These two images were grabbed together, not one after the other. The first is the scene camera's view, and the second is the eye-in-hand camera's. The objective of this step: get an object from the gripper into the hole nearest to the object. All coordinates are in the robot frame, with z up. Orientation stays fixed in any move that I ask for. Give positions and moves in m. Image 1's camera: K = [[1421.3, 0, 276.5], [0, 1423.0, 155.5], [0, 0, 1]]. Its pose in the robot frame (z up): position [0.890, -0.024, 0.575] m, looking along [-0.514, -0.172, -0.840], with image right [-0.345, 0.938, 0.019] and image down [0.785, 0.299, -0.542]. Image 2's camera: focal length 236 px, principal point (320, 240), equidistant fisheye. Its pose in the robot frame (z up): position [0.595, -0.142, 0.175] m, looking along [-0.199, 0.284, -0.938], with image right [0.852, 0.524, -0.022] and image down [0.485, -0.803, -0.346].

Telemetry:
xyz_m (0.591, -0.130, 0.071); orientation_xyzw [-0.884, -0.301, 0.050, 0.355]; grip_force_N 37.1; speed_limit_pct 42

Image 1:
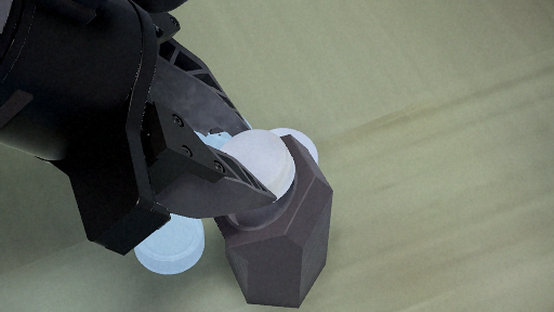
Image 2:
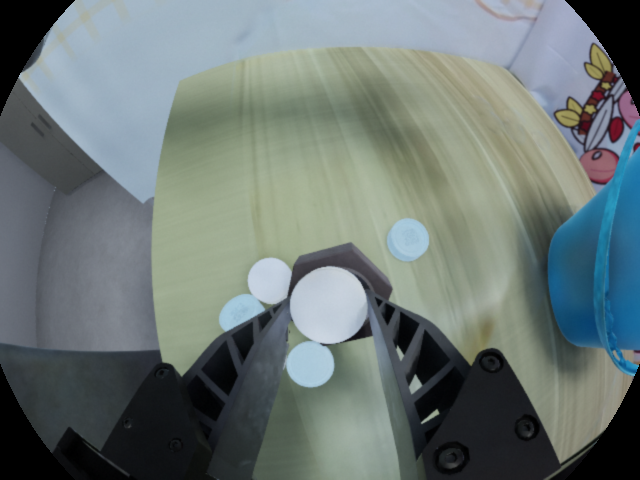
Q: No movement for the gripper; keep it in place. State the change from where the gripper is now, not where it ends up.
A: (0.000, 0.000, 0.000)
